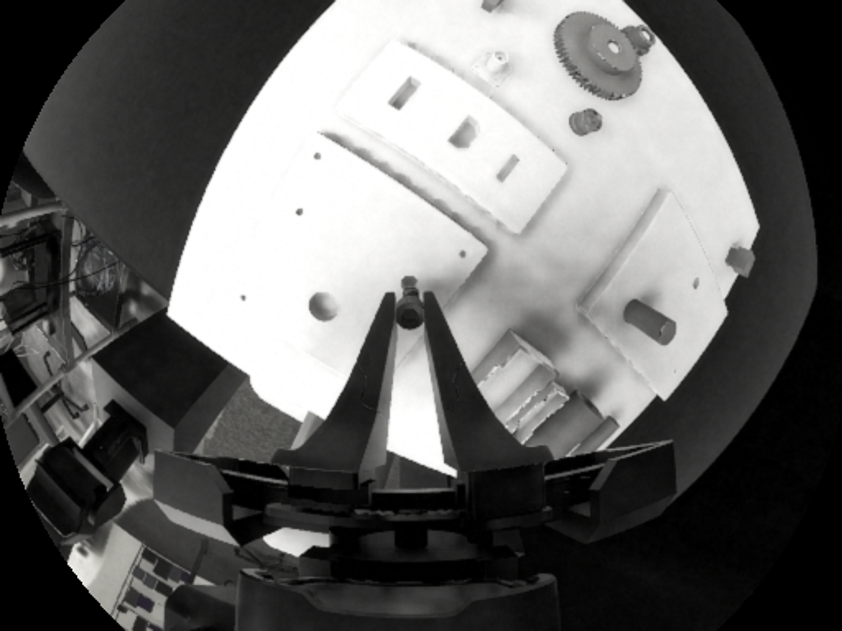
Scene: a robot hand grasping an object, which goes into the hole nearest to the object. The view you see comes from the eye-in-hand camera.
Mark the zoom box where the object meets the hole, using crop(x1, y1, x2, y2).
crop(330, 180, 500, 350)
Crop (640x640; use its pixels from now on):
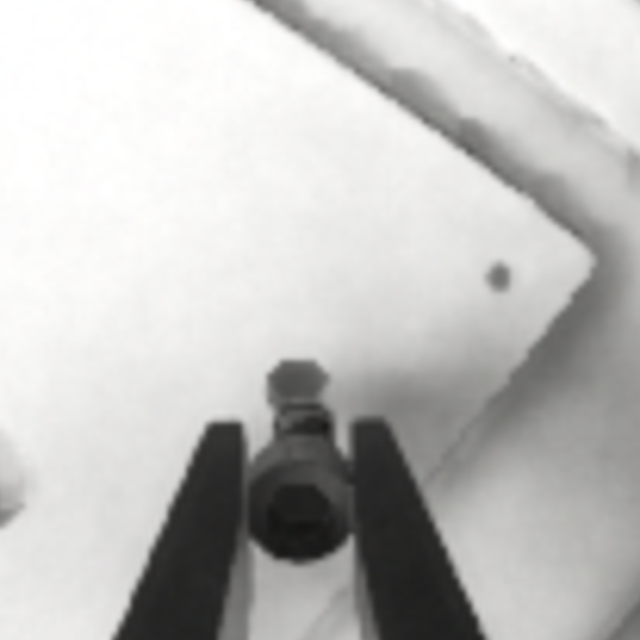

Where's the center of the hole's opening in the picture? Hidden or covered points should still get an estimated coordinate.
(298, 389)

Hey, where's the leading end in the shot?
(303, 425)

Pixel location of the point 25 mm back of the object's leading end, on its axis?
(300, 501)

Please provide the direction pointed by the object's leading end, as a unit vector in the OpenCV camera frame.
[-0.02, -0.41, 0.91]

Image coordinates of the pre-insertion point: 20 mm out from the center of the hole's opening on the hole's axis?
(300, 434)

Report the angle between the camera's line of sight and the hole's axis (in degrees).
16°

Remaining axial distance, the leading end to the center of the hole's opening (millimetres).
Hard to tell at this size: probably 6 to 23 mm. A closer look would help.

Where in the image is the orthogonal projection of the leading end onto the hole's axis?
(299, 406)

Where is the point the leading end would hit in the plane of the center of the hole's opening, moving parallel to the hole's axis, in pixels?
(302, 407)

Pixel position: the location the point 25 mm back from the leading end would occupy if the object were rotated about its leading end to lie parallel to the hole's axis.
(306, 493)

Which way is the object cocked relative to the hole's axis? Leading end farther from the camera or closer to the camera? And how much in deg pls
Closer, 2°

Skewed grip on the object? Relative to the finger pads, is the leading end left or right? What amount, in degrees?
0°
